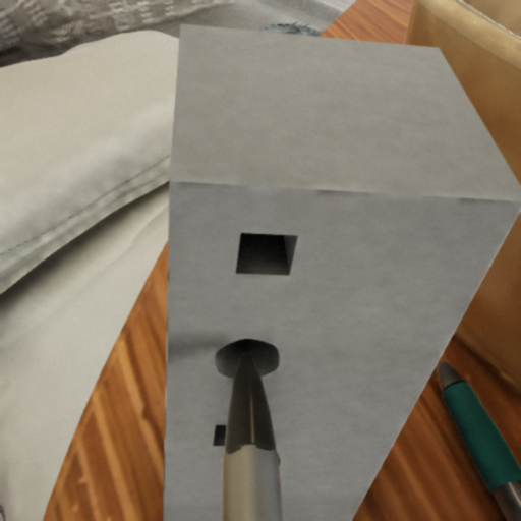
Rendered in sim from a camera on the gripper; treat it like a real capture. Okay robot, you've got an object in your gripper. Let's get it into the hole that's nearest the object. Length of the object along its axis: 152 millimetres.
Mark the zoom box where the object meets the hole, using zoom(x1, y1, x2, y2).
zoom(150, 210, 450, 510)
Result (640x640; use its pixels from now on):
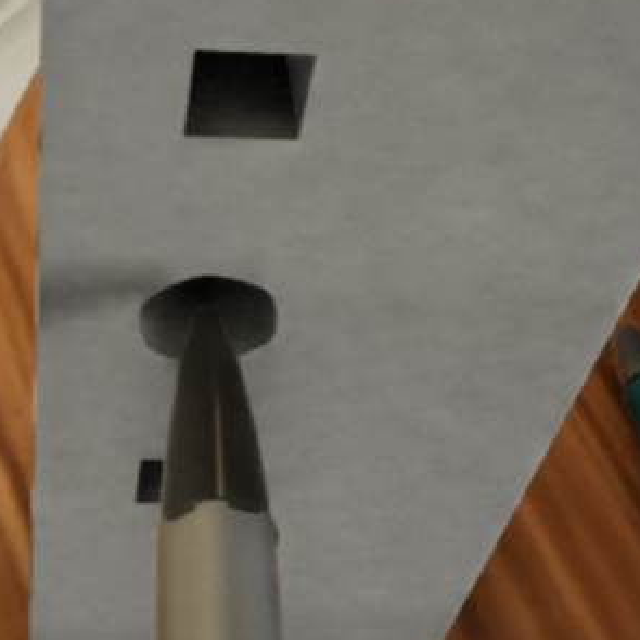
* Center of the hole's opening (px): [208, 322]
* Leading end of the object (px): [206, 308]
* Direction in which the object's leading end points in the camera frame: [-0.05, -0.70, 0.71]
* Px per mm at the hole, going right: 12.2
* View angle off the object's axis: 54 degrees
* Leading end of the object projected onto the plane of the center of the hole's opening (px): [204, 274]
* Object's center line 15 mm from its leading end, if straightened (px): [216, 485]

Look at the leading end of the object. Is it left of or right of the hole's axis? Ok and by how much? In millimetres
0 mm

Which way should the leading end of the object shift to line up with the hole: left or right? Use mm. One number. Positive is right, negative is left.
0

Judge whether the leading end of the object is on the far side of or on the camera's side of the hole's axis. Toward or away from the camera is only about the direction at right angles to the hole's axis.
Camera's side

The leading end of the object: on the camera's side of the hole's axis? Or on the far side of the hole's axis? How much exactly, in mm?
6 mm to the camera's side
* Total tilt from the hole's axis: 1 degree
